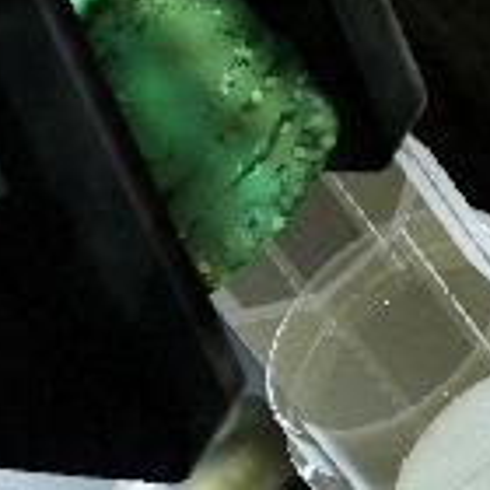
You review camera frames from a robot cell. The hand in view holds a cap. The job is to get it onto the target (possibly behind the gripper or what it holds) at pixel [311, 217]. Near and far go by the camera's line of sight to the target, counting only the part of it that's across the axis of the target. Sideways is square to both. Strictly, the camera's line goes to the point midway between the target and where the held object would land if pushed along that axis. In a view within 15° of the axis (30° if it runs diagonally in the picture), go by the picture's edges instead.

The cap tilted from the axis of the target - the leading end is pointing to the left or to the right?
Right
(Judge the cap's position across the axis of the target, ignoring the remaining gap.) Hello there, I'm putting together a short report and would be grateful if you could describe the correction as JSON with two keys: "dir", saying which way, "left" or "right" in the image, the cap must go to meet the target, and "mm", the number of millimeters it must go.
{"dir": "right", "mm": 6.5}
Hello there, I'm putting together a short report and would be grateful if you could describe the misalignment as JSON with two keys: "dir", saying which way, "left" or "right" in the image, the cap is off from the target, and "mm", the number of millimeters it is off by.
{"dir": "left", "mm": 6.5}
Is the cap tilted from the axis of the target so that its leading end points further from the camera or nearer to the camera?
Nearer
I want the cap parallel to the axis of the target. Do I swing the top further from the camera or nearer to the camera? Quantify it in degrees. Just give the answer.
13° nearer
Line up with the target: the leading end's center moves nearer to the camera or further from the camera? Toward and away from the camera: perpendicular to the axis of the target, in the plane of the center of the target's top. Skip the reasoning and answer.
Further
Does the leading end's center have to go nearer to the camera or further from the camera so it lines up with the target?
Further
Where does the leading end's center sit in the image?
[203, 226]
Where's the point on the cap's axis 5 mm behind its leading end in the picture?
[158, 174]
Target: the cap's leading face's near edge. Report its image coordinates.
[234, 277]
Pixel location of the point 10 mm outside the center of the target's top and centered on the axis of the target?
[241, 125]
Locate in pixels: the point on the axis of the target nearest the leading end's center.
[248, 135]
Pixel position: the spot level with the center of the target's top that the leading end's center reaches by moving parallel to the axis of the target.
[270, 309]
